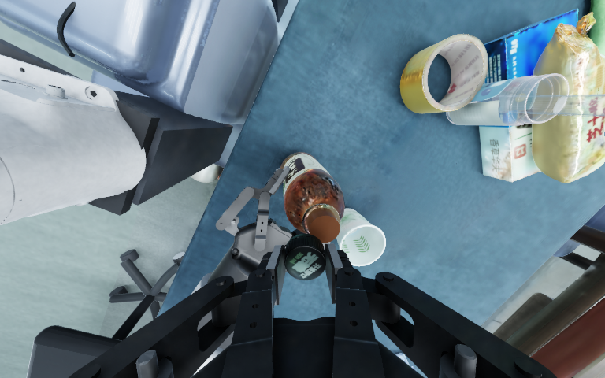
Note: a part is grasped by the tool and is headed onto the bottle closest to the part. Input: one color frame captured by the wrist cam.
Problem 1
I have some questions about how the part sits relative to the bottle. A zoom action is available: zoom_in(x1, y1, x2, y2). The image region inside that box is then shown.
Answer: zoom_in(220, 150, 360, 290)
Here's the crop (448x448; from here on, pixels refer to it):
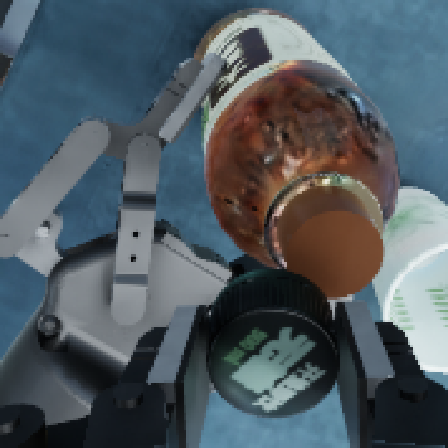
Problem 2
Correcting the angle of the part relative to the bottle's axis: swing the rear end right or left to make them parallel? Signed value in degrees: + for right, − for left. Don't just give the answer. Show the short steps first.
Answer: Leading end at [271, 323]
10 mm back along its center line: [271, 348]
If it were straight, that would be at [275, 349]
The difference has a component of 3.5 px left
At about 4.3 px/mm, that's 3.5 / 4.3 = 0.8 mm
Its rear end leans asin(0.8 / 10) = 5° that way, so its leading end points right
Answer: 5
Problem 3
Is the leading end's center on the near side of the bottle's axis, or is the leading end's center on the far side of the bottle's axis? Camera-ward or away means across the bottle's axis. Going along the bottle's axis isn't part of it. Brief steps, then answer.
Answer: Leading end at [271, 323], bottle at [335, 256]
Gap along the axis ≈ 5.9 mm
Pushed straight on, it lands at [269, 309]
Its miss has a component of 35.6 px to the far side
Scale that way ≈ 3.4 px/mm
Offset = 35.6 / 3.4 = 10.5 mm
Answer: far side
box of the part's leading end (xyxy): [209, 268, 333, 375]
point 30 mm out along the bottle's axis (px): [362, 330]
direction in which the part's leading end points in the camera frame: [0.01, -0.29, 0.96]
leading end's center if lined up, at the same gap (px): [339, 268]
